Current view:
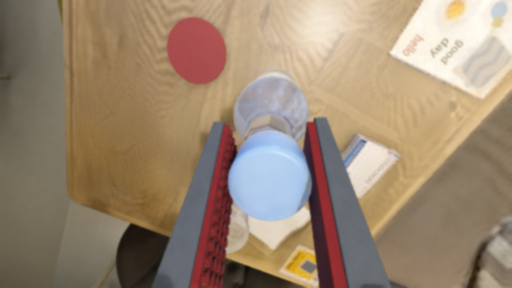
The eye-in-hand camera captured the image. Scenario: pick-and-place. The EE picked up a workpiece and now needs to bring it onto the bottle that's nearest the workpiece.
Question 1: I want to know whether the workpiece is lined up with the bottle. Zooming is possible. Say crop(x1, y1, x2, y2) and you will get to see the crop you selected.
crop(210, 80, 330, 200)
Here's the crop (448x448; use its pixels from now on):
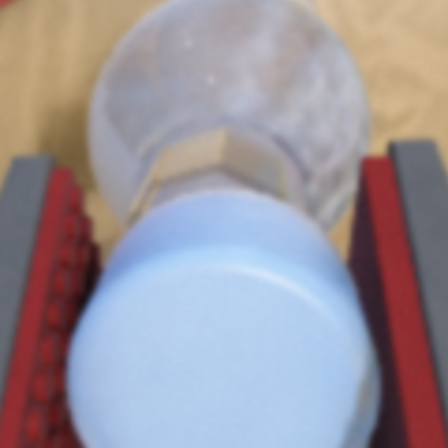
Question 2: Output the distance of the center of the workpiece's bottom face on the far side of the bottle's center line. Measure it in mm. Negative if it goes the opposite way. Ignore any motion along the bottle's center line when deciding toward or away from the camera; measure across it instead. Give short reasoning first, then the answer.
Leading end at (225, 311), bottle at (211, 252)
Gap along the axis ≈ 13.3 mm
Pushed straight on, it lands at (229, 266)
Its miss has a component of 12.2 px to the far side
Scale that way ≈ 6.4 px/mm
Offset = 12.2 / 6.4 = 1.9 mm
Final answer: 1.9
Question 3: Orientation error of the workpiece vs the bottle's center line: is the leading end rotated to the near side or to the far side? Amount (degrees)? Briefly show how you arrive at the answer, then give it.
If it were straight, the workpiece would be seen about 29° from end-on
It's seen about 23° from end-on
Its rear end leans 29 - 23 = 6° to the near side, so its leading end points to the far side
Final answer: Far side, 6°
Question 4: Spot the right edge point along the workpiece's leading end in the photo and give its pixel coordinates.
(353, 325)
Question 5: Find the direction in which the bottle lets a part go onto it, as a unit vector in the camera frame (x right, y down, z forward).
[0.10, -0.39, 0.91]
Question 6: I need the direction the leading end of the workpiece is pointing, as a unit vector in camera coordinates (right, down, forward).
[0.10, -0.29, 0.95]
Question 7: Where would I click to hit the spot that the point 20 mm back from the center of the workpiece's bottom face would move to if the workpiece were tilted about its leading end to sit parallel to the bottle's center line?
(218, 407)
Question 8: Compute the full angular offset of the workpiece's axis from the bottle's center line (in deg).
6°
